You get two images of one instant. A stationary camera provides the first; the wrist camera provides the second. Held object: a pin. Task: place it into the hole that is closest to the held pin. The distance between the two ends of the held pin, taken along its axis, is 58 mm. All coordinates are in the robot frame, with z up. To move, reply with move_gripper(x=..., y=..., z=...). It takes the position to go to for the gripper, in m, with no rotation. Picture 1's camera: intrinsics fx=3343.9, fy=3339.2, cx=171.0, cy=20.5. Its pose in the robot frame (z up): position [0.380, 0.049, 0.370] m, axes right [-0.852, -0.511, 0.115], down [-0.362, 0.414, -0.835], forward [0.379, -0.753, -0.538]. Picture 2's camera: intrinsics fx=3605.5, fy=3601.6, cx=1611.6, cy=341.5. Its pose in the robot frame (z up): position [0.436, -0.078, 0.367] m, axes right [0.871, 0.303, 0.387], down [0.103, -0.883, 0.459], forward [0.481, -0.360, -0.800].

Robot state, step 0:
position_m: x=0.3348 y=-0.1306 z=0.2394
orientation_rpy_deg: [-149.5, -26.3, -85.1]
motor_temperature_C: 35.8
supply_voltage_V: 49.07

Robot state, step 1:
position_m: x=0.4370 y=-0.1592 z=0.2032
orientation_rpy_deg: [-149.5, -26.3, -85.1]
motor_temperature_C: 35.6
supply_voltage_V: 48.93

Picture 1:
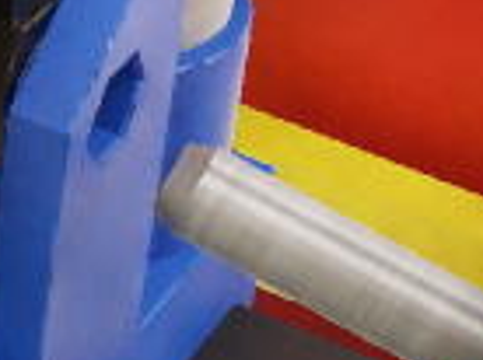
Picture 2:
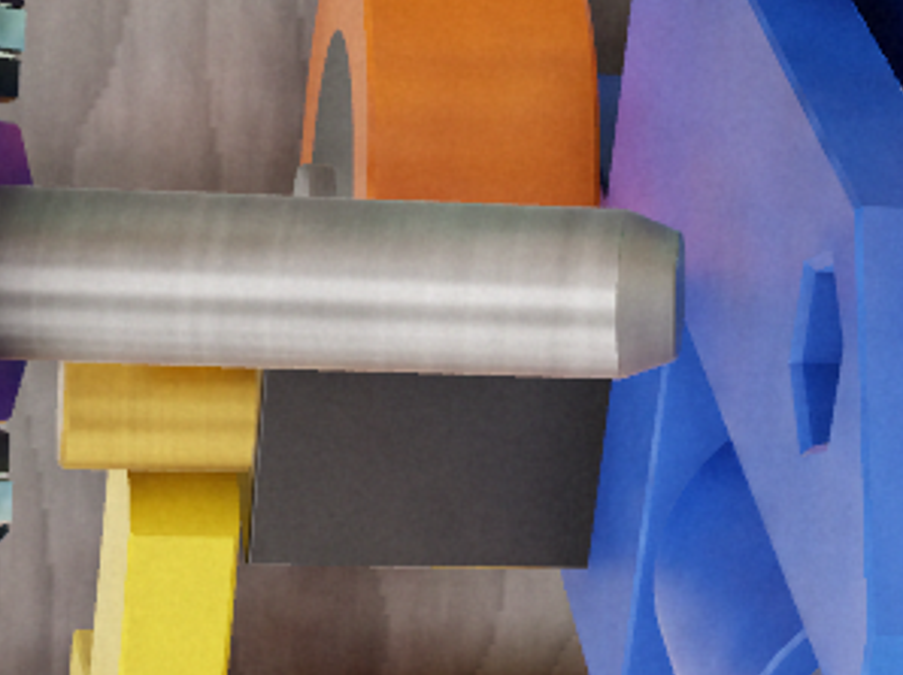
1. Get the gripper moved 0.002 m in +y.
move_gripper(x=0.4370, y=-0.1572, z=0.2032)
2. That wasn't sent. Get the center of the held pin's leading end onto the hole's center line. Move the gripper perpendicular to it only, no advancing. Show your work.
Now at x=0.4370 y=-0.1592 z=0.2032
Move by x=0.0000 y=-0.0011 z=0.0033
x: 0.4370 + 0.0000 = 0.4370
y: -0.1592 - 0.0011 = -0.1603
z: 0.2032 + 0.0033 = 0.2065
Answer: move_gripper(x=0.4370, y=-0.1603, z=0.2065)
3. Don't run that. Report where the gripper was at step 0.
x=0.3348 y=-0.1306 z=0.2394
